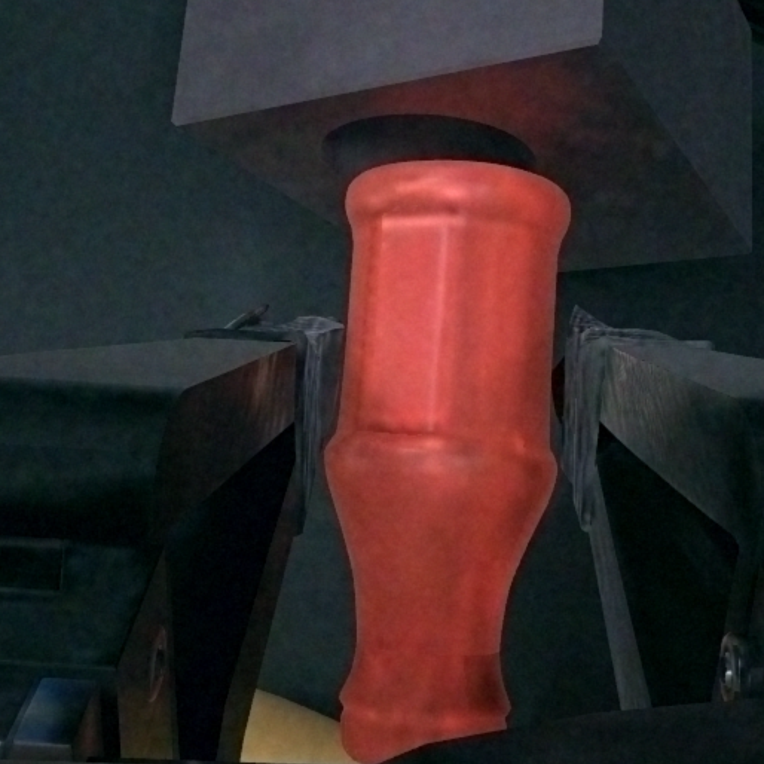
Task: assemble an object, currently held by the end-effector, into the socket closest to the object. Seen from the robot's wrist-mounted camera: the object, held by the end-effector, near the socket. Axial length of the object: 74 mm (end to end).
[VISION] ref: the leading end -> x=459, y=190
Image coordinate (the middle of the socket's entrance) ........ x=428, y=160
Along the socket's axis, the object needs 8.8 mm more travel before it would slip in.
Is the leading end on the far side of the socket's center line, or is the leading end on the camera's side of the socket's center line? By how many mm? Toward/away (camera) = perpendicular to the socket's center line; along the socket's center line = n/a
Camera's side, 11.0 mm
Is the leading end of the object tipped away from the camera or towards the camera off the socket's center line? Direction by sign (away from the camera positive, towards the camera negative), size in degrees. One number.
-5.7
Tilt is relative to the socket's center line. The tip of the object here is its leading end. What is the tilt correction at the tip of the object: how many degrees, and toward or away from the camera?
5.7° away from the camera
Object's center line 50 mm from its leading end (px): x=435, y=564
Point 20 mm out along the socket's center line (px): x=419, y=290
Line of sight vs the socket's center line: 66.4 deg
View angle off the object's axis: 73.4 deg
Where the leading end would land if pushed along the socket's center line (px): x=463, y=129
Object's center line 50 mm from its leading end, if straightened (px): x=435, y=564
